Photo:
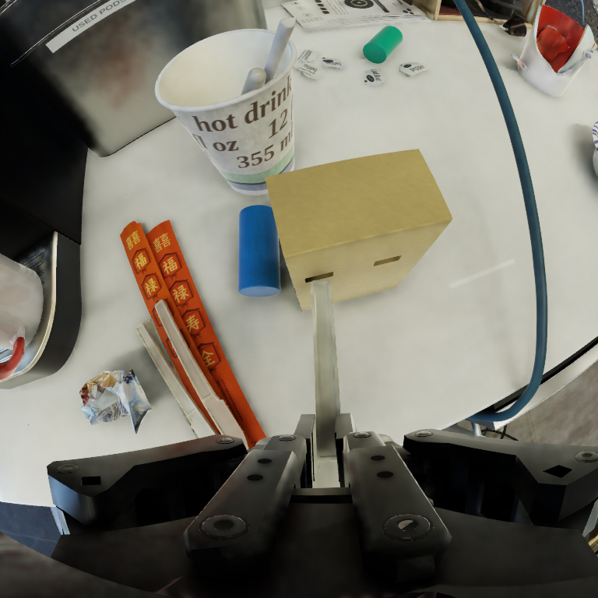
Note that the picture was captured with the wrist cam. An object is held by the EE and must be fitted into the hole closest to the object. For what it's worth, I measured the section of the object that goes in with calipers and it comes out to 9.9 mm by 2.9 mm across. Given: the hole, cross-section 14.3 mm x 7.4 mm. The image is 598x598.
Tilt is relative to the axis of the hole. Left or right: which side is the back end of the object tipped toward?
Left
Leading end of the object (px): (320, 280)
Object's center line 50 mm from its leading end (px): (327, 388)
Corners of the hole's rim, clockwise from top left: (304, 278), (333, 271), (333, 276), (305, 283)
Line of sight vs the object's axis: 74°
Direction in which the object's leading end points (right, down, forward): [-0.05, -0.97, 0.23]
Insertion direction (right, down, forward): [-0.23, -0.94, 0.24]
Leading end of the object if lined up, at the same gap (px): (320, 283)
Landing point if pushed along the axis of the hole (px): (318, 274)
